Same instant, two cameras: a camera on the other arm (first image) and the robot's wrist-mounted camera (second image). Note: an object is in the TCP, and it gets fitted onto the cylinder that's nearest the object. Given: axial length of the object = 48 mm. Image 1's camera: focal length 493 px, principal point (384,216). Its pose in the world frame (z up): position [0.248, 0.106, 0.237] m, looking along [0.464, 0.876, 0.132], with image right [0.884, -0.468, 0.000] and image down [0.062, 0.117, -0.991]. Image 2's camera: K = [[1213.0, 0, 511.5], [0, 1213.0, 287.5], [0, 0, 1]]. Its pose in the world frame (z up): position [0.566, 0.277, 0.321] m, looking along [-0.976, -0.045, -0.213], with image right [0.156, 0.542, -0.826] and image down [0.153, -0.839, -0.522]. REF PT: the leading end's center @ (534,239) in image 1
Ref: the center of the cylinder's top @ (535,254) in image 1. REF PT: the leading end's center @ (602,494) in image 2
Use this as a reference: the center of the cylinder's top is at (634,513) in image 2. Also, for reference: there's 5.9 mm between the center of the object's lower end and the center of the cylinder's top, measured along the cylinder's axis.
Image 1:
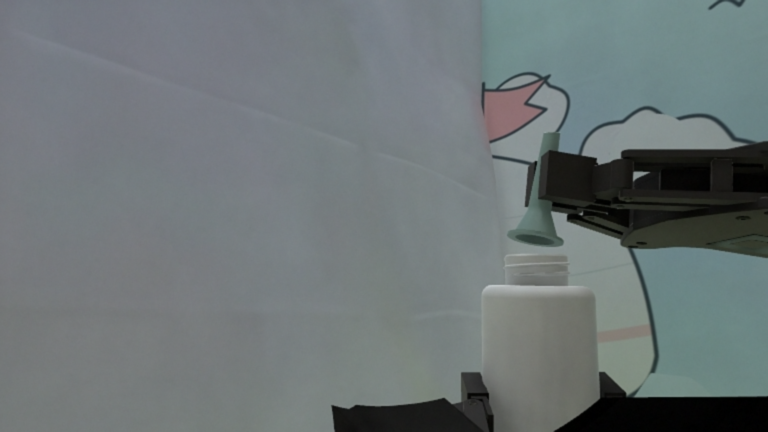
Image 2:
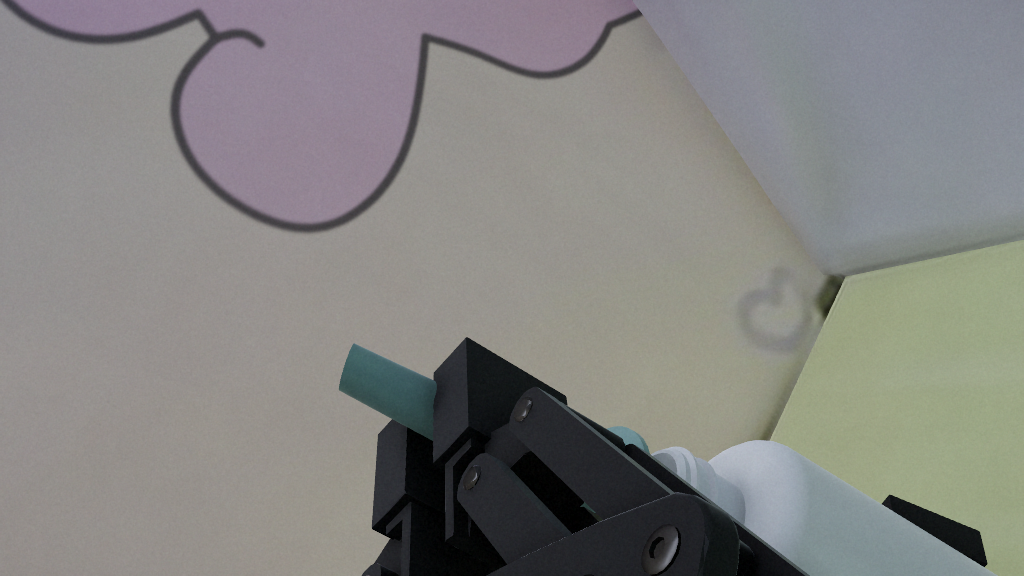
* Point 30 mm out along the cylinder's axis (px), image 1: (532,180)
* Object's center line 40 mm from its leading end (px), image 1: (549,146)
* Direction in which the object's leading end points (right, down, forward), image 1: [-0.22, 0.95, -0.21]
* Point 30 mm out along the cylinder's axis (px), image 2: (471,415)
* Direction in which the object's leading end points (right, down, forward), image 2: [0.78, 0.45, 0.43]
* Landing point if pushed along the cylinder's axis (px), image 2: (633,513)
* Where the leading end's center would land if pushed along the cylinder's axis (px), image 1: (535,254)
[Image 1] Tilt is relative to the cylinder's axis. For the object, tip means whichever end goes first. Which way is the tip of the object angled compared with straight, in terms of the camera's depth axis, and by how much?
Toward the camera, 8.5°
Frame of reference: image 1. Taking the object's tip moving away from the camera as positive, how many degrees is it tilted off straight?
-8.5°
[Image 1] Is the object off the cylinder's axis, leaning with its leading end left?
Yes
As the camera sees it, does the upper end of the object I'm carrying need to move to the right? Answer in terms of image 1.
No
